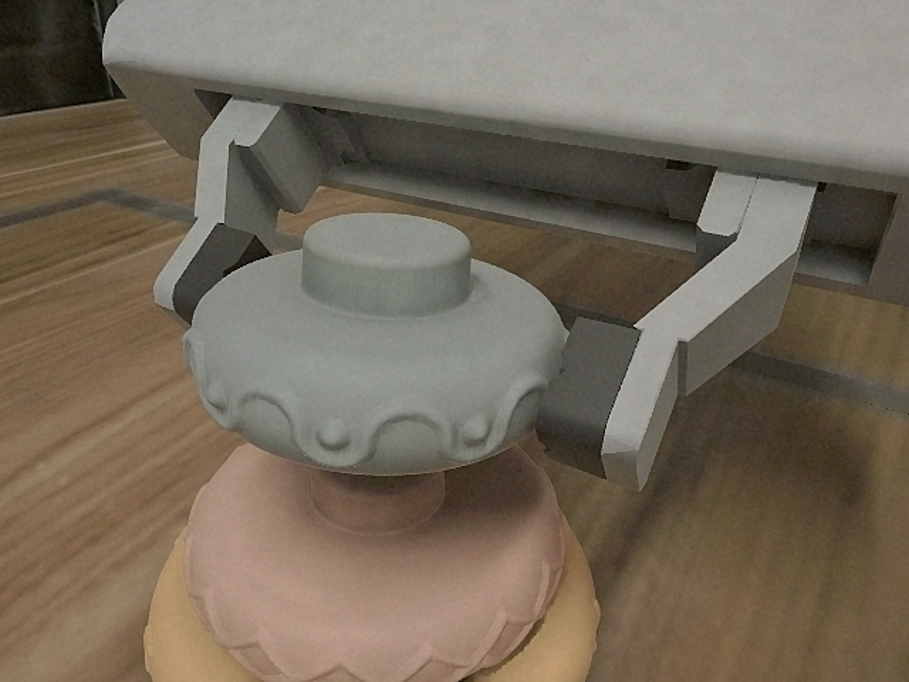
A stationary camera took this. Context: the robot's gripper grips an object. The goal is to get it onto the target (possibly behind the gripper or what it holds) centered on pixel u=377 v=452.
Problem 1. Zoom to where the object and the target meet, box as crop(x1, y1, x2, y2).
crop(100, 172, 610, 682)
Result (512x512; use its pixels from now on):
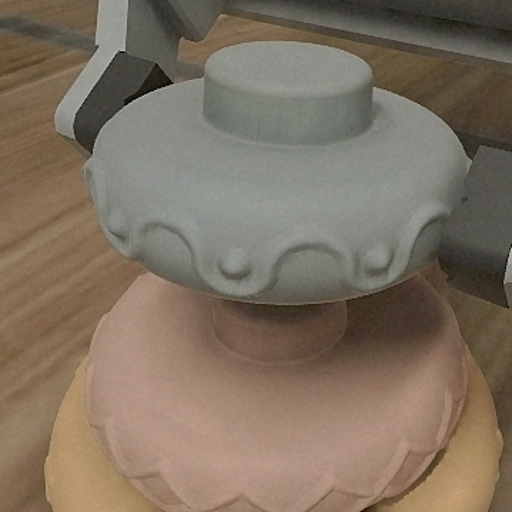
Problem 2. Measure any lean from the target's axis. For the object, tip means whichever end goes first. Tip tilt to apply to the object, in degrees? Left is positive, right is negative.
-3°
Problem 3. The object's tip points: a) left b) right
a
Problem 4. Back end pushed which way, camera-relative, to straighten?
Toward the camera.
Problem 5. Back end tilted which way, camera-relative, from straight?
Away from the camera.
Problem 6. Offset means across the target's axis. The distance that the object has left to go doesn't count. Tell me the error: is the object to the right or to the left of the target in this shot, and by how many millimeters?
To the right, 1.1 millimeters
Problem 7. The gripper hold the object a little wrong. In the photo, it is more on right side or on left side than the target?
Right side
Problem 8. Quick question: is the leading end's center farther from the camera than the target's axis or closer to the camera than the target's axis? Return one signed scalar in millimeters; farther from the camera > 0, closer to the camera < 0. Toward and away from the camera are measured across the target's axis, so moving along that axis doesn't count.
-9.5
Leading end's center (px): (284, 214)
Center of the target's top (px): (279, 281)
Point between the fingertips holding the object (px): (265, 222)
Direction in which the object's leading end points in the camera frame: [-0.08, 0.91, 0.41]
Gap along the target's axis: 21.2 mm
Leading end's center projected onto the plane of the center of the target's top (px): (285, 313)
